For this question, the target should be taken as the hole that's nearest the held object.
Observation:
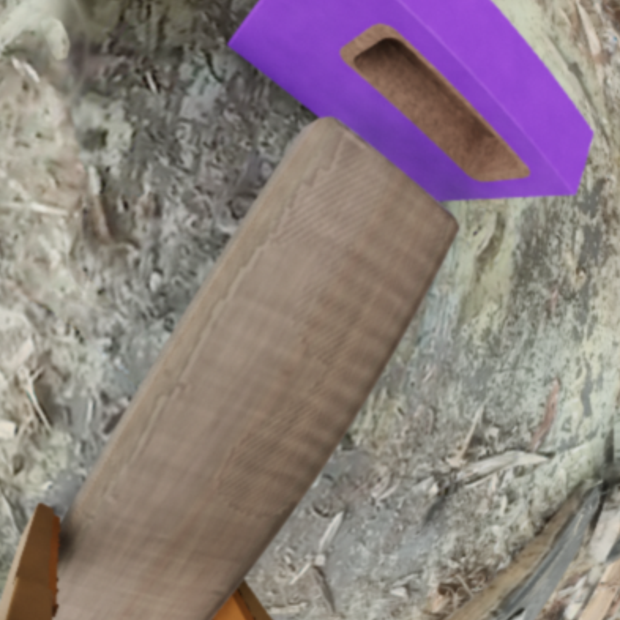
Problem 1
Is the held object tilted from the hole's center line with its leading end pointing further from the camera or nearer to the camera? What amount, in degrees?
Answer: 0°

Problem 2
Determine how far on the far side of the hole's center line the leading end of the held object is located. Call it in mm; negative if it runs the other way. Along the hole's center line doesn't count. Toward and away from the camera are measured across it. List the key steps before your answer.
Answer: Leading end at (387, 173), hole at (439, 113)
Gap along the axis ≈ 19.5 mm
Pushed straight in, it lands at (418, 116)
Its miss has a component of 12.5 px further from the camera
Scale that way ≈ 1.92 px/mm
Offset = 12.5 / 1.92 = 6.5 mm
Answer: +6.5

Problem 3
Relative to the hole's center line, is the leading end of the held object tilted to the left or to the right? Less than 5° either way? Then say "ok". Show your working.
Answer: Leading end at (387, 173)
50 mm back along its center line: (286, 343)
If it were straight, that would be at (289, 345)
The difference has a component of 3.5 px to the left
At about 4.22 px/mm, that's 3.5 / 4.22 = 0.8 mm
Its tail end leans asin(0.8 / 50) = 1° that way, so its leading end points to the right
Answer: ok

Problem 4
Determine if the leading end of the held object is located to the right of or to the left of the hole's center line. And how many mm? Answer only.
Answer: 4.6 mm left

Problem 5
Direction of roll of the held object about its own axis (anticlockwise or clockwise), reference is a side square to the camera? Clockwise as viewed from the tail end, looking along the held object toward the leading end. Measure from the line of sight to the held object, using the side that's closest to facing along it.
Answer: clockwise

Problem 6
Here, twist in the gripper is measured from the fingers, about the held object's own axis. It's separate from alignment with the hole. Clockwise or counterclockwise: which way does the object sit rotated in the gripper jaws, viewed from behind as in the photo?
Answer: Counterclockwise

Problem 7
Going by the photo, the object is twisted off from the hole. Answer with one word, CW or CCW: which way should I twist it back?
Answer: CW

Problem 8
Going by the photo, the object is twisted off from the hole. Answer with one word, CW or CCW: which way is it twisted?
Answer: CCW

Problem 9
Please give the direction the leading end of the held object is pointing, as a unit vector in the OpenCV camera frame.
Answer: [0.51, -0.82, 0.25]
